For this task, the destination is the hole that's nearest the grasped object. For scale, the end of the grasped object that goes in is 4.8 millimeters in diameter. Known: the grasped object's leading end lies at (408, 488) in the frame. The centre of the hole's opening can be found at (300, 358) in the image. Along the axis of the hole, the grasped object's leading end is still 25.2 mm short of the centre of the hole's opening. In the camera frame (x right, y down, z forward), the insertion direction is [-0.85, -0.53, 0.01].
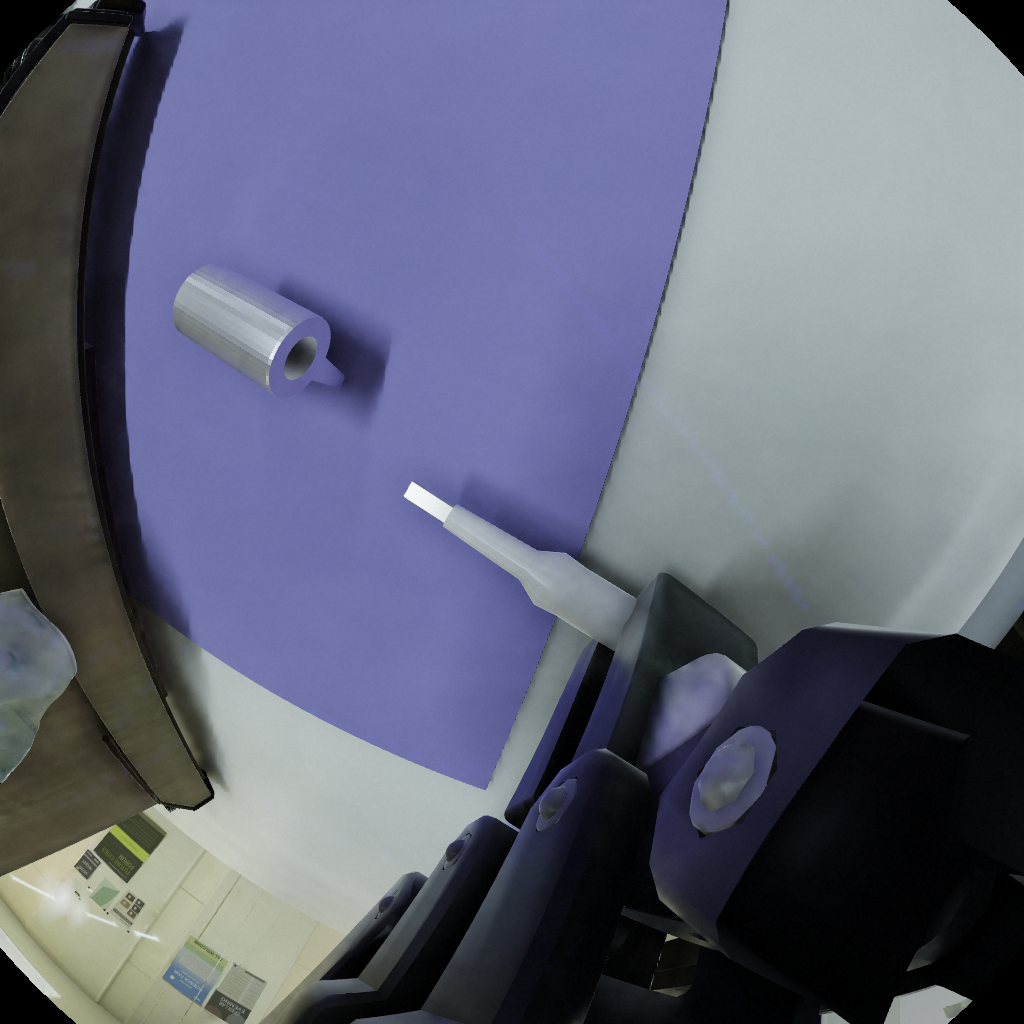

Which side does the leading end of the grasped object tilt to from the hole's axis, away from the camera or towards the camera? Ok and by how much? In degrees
away, 1°
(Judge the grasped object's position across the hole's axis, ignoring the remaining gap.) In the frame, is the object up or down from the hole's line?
It's down from the line in the frame.
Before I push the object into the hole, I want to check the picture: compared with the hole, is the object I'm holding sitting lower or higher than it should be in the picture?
lower
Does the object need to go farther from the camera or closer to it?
Closer to the camera, by 5.8 mm.
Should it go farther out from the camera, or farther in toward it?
Farther in toward the camera, 5.8 mm.
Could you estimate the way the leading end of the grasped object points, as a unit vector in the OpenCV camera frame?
[-0.84, -0.53, 0.02]
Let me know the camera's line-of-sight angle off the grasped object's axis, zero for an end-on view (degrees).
76°
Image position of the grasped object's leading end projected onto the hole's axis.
(430, 436)
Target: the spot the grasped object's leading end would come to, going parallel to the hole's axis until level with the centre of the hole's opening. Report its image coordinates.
(288, 410)
